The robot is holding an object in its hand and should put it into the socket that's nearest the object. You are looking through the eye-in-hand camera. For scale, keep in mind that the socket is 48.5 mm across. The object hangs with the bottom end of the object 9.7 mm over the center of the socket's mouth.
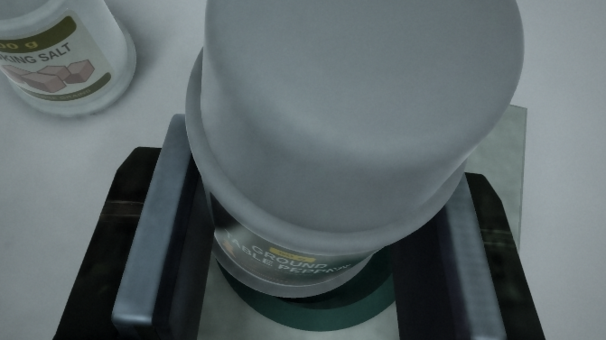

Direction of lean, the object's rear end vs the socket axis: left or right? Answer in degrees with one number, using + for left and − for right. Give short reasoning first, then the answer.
Leading end at (293, 202)
50 mm back along its center line: (332, 104)
If it were straight, that would be at (340, 136)
The difference has a component of 7.1 px left
At about 7.6 px/mm, that's 7.1 / 7.6 = 0.9 mm
Its rear end leans asin(0.9 / 50) = 1° that way, so its leading end points right
Final answer: 1

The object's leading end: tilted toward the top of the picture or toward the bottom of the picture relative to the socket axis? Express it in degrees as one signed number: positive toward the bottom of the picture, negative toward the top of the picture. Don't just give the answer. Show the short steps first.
Leading end at (293, 202)
50 mm back along its center line: (332, 104)
If it were straight, that would be at (340, 136)
The difference has a component of 32.0 px toward the top of the picture
At about 7.32 px/mm, that's 32.0 / 7.32 = 4.4 mm
Its rear end leans asin(4.4 / 50) = 5° that way, so its leading end points toward the bottom of the picture
Final answer: 5

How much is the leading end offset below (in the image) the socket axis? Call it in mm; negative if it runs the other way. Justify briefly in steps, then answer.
Leading end at (293, 202), socket at (320, 214)
Gap along the axis ≈ 9.7 mm
Pushed straight in, it lands at (288, 208)
Its miss has a component of 5.5 px toward the top of the picture
Scale that way ≈ 3.75 px/mm
Offset = 5.5 / 3.75 = 1.5 mm
Final answer: -1.5

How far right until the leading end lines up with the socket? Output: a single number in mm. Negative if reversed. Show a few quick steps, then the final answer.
Leading end at (293, 202), socket at (320, 214)
Gap along the axis ≈ 9.7 mm
Pushed straight in, it lands at (288, 208)
Its miss has a component of 32.2 px left
Scale that way ≈ 3.75 px/mm
Offset = 32.2 / 3.75 = 8.6 mm
Final answer: 8.6

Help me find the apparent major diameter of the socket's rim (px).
184

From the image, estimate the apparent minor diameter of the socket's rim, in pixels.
177

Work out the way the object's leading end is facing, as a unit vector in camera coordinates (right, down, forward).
[-0.11, 0.30, 0.95]
